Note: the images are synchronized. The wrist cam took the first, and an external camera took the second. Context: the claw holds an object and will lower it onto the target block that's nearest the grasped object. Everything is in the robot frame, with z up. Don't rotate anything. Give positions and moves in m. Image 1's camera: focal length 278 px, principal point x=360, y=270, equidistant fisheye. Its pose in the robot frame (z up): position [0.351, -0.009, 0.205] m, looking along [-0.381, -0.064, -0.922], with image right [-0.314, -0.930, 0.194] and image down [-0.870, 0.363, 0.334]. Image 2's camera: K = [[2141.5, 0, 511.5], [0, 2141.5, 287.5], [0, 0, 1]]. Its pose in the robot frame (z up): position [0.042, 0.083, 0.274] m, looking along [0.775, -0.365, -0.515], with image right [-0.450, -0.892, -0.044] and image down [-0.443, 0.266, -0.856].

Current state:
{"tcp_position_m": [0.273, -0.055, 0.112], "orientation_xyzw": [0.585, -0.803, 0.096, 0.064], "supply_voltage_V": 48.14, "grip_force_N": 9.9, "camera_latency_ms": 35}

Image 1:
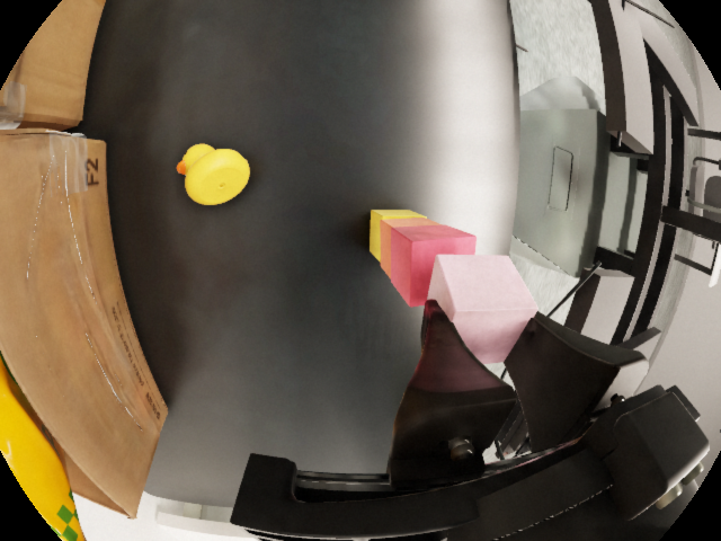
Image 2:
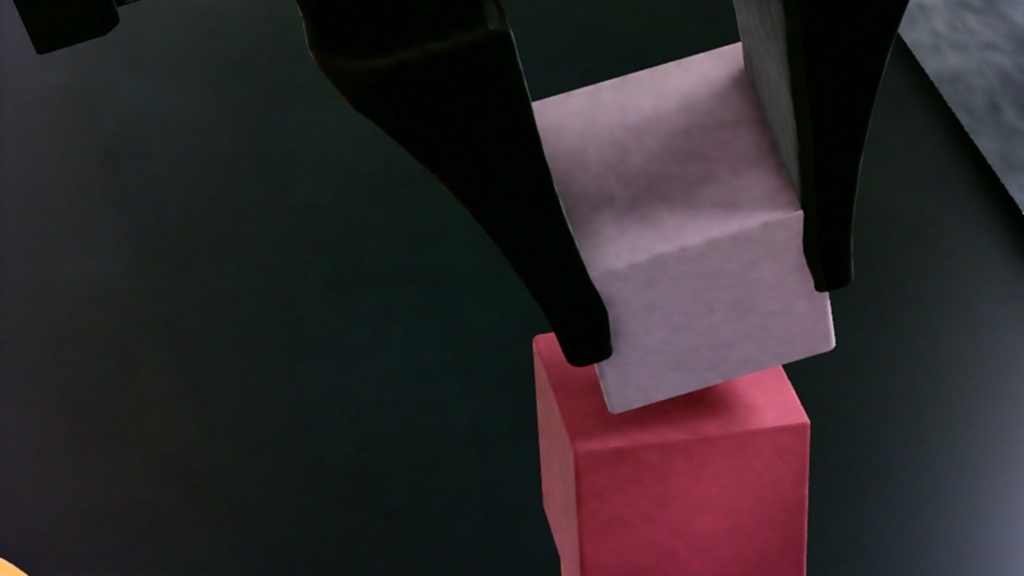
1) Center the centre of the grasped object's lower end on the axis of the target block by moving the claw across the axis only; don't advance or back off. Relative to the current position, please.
[0.003, 0.003, 0.000]

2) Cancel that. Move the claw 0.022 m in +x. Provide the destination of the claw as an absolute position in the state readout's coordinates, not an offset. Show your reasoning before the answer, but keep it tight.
Now at [0.273, -0.055, 0.112]
Move by [0.022, 0.000, 0.000]
x: 0.273 + 0.022 = 0.295
y: -0.055 + 0.000 = -0.055
z: 0.112 + 0.000 = 0.112
Answer: [0.295, -0.055, 0.112]

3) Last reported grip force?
9.9 N
